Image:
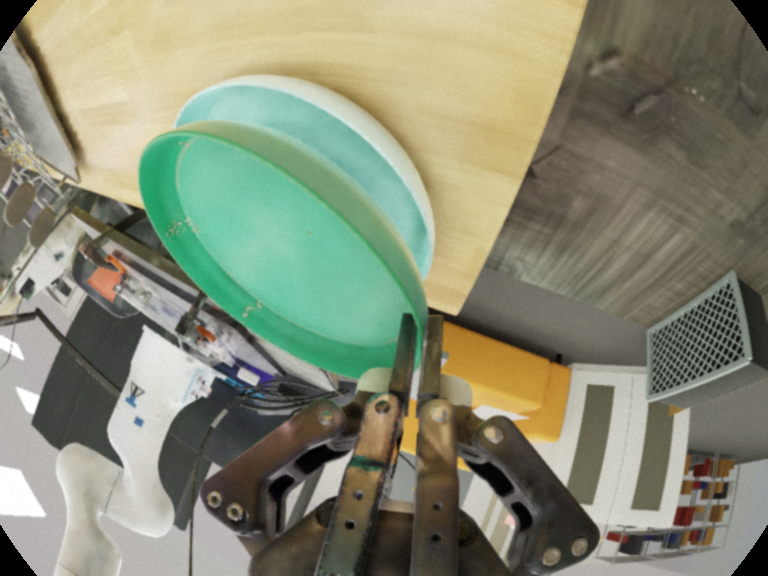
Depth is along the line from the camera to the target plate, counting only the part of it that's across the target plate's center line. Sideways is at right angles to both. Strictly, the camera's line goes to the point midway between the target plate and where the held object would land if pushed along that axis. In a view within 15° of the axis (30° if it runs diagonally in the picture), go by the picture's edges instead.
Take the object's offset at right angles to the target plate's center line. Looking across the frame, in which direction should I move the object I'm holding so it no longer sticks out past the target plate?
To the left.
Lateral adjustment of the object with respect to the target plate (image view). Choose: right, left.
Left
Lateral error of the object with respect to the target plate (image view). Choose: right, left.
Right
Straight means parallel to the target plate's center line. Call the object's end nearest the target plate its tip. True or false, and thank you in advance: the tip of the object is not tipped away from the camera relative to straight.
False
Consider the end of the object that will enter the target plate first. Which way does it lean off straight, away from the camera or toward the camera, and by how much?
Away from the camera, 3.6°
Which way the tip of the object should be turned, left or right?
It should be turned to the left.
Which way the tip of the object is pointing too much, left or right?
It points too much to the right.
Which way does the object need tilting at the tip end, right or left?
Left
